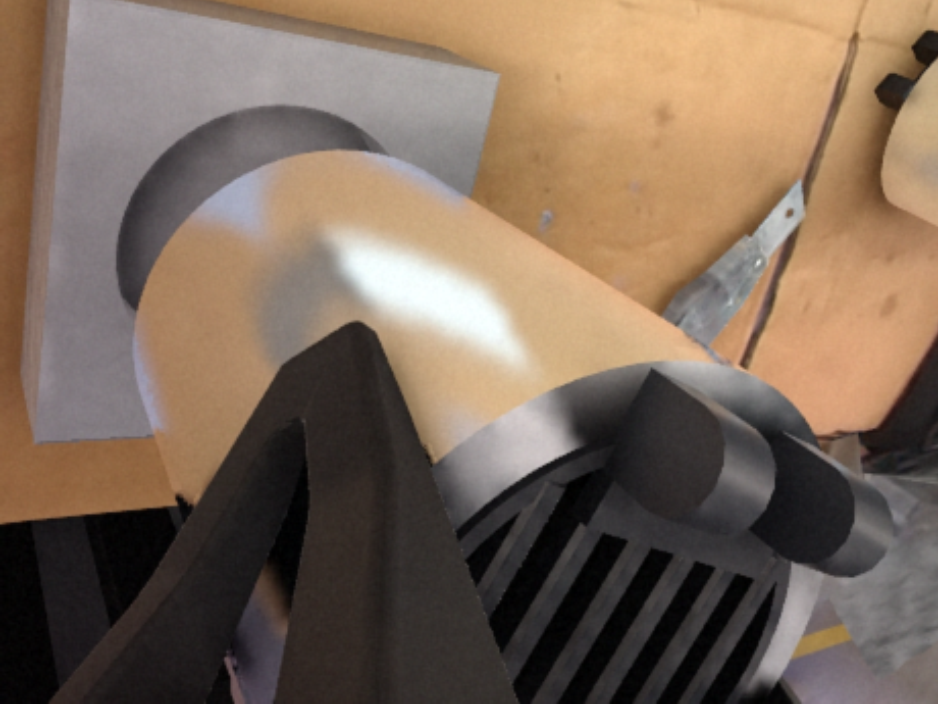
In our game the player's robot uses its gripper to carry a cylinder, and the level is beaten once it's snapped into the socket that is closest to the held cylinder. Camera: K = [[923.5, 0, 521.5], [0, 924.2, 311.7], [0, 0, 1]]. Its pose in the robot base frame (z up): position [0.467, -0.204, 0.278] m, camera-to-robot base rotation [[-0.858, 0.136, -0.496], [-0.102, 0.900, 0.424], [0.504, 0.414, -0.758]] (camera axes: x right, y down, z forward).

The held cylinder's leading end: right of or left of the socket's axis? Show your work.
Leading end at (333, 333), socket at (278, 254)
Gap along the axis ≈ 61.0 mm
Pushed straight in, it lands at (255, 237)
Its miss has a component of 20.0 px left
Scale that way ≈ 3.64 px/mm
Offset = 20.0 / 3.64 = 5.5 mm
Answer: left
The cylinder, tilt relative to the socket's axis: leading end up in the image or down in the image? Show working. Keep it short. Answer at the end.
Leading end at (333, 333)
50 mm back along its center line: (420, 440)
If it were straight, that would be at (428, 452)
The difference has a component of 13.9 px up in the image
At about 4.46 px/mm, that's 13.9 / 4.46 = 3.1 mm
Its back end leans asin(3.1 / 50) = 4° that way, so its leading end points down in the image
Answer: down
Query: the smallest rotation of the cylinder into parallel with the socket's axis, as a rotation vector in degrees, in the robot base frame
[-3, -2, 0]
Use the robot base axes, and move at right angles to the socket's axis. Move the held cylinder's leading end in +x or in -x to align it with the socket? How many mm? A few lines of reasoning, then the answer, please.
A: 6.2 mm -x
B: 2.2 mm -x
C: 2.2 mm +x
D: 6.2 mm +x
Move right ≈ 5.5 mm, along [-0.99, -0.12, 0.00]
Move down in the image ≈ 6.4 mm, along [-0.12, 0.99, 0.00]
x: 5.5 × -0.99 + 6.4 × -0.12 = -6.2 mm
Answer: A
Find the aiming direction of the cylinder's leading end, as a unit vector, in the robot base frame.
[-0.04, 0.06, -1.00]
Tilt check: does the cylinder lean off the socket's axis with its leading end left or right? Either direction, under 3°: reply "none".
none
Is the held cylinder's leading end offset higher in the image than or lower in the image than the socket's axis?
higher
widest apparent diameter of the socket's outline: 307 px
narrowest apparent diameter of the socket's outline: 273 px
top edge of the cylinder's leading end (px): (309, 151)
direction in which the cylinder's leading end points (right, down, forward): [-0.48, -0.37, 0.80]
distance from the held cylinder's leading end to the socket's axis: 8.5 mm
